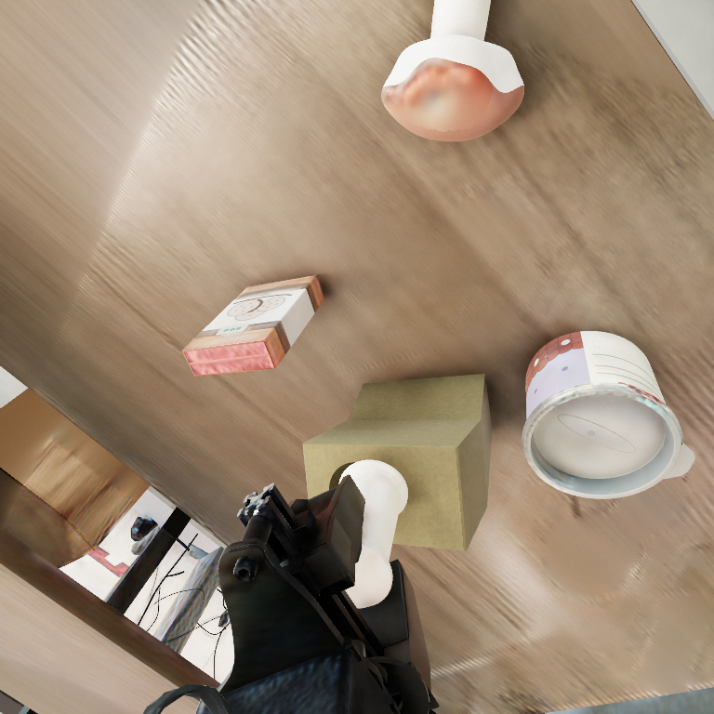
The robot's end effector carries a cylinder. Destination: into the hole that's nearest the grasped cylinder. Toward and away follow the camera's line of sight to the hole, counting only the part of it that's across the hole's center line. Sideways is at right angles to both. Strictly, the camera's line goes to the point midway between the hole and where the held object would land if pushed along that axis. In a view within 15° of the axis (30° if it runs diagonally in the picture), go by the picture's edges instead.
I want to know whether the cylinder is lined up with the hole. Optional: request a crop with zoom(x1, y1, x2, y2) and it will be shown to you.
zoom(270, 380, 480, 590)
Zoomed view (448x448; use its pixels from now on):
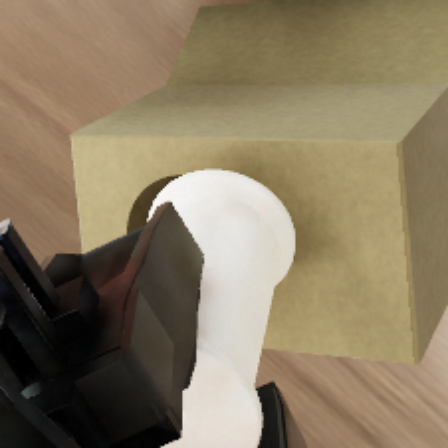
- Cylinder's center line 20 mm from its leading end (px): [202, 296]
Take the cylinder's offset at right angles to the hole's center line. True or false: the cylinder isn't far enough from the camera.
True
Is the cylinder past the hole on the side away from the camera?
No
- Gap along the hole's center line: 11.6 mm
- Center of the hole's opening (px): [189, 244]
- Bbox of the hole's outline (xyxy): [126, 175, 256, 312]
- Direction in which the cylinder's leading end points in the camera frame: [0.20, -0.36, 0.91]
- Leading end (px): [221, 233]
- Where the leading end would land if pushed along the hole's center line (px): [241, 214]
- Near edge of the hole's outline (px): [236, 202]
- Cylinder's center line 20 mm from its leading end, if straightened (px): [181, 269]
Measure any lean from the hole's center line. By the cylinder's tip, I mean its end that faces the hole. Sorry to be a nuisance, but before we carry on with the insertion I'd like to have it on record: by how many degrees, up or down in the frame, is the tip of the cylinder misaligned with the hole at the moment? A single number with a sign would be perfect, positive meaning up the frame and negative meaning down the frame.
+18°
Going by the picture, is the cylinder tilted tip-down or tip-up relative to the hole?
tip-up
